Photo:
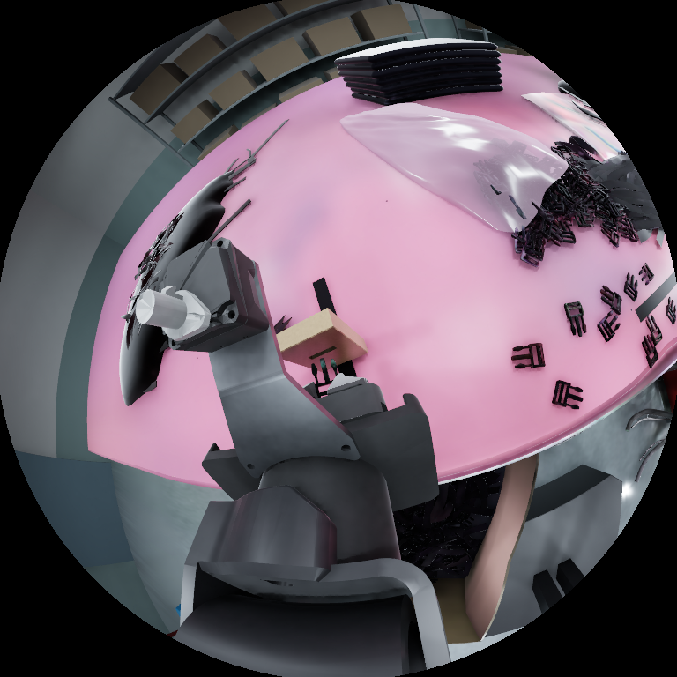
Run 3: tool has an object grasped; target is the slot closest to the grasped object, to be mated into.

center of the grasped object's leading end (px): [321, 358]
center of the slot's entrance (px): [322, 353]
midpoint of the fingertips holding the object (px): [329, 384]
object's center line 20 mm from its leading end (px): [327, 381]
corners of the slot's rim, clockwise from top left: [307, 357], [333, 346], [337, 348], [312, 359]
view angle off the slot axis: 69°
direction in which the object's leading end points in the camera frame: [-0.26, -0.88, 0.39]
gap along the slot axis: 5.0 mm
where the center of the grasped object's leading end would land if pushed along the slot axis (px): [320, 353]
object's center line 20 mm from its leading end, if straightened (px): [328, 381]

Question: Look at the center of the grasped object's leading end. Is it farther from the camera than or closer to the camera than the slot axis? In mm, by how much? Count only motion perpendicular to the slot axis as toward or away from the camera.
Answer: Hard to tell from this view: probably between 5.0 mm closer and 6.0 mm farther. A closer look or another angle would help.

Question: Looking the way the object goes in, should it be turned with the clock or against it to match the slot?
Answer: Against it

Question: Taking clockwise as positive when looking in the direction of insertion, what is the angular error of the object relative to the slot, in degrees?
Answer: 24°

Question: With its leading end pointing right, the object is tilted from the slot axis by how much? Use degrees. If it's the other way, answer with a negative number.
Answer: +1
